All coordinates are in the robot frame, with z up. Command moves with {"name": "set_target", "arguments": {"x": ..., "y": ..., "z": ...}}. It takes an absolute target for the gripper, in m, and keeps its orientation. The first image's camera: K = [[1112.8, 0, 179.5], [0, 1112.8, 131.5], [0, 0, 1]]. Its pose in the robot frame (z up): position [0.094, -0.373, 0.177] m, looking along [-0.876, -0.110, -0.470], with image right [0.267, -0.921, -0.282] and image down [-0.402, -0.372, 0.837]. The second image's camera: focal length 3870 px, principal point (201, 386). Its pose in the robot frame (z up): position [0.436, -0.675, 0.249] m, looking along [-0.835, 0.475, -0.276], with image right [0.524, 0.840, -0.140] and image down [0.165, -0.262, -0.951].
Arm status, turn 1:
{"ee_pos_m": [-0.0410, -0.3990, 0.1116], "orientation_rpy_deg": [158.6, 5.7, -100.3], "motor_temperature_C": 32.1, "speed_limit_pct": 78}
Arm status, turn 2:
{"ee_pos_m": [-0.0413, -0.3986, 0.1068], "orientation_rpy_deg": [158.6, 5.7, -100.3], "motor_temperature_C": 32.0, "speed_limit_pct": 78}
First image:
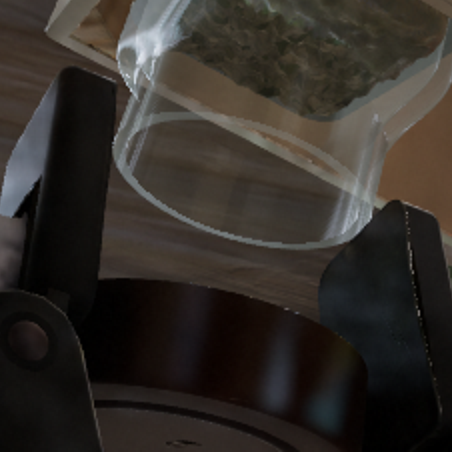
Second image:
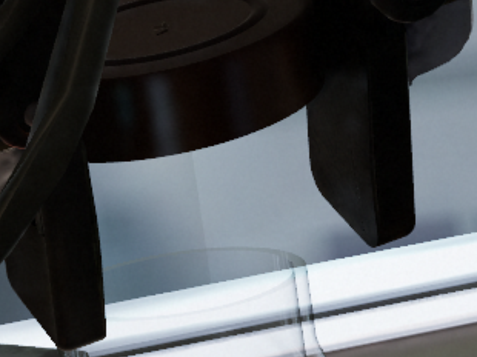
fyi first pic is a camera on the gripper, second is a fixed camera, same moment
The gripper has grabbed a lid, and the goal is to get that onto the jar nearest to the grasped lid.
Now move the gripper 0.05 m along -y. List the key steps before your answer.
Now at [-0.0413, -0.3986, 0.1068]
Move by [0.0000, -0.0500, 0.0000]
x: -0.0413 + 0.0000 = -0.0413
y: -0.3986 - 0.0500 = -0.4486
z: 0.1068 + 0.0000 = 0.1068
Final answer: {"name": "set_target", "arguments": {"x": -0.0413, "y": -0.4486, "z": 0.1068}}
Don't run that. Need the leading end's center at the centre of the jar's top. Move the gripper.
{"name": "set_target", "arguments": {"x": -0.0471, "y": -0.3993, "z": 0.0796}}
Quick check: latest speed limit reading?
78%
